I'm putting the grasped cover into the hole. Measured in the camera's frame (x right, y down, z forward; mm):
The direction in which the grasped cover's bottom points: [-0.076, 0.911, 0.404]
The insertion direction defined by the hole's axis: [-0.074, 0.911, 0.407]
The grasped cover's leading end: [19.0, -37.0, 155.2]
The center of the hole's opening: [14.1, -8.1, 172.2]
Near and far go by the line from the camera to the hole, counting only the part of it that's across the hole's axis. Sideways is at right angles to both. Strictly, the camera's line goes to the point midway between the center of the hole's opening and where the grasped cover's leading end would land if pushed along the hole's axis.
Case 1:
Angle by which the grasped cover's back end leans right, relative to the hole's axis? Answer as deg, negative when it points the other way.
0
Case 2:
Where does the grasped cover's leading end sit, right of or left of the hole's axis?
right
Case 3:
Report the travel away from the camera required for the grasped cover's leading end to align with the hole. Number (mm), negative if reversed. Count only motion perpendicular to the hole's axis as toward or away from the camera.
3
